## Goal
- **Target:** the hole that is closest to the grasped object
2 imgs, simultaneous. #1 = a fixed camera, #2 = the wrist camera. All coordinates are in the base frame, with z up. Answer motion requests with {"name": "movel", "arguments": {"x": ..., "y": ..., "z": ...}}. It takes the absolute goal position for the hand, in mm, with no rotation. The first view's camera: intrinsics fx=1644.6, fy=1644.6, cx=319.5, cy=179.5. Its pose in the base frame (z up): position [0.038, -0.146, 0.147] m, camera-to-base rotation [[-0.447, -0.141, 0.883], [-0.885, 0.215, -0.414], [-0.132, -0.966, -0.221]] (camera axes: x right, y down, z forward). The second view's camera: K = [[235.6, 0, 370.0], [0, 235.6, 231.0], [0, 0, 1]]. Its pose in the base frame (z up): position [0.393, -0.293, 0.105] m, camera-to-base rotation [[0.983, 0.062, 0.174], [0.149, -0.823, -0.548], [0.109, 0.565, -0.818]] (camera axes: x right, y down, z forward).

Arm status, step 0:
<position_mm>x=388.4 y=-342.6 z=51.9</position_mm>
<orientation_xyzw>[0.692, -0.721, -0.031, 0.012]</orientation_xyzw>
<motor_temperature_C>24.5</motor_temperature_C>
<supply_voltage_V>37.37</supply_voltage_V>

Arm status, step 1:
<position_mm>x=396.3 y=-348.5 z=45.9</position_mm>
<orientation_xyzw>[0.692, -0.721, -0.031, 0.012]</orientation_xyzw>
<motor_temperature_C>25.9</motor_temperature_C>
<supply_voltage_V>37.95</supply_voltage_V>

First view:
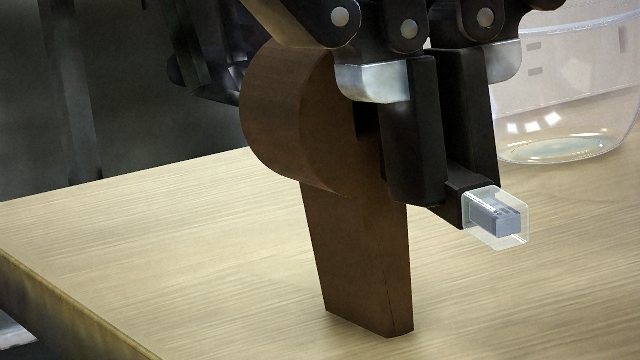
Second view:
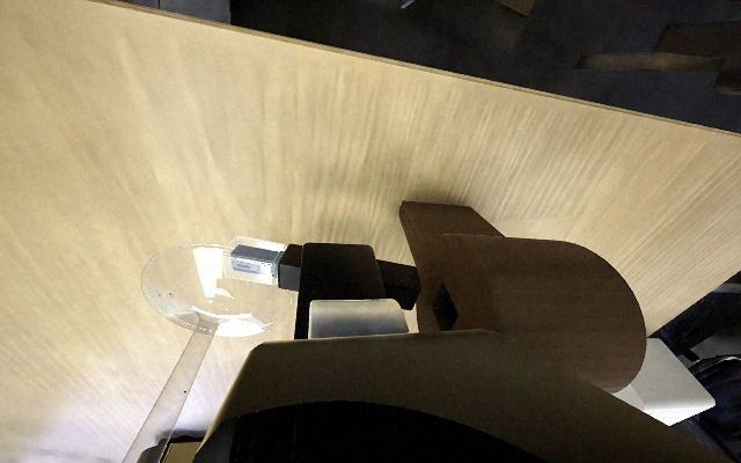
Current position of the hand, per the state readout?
x=396.3 y=-348.5 z=45.9
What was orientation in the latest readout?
[0.692, -0.721, -0.031, 0.012]
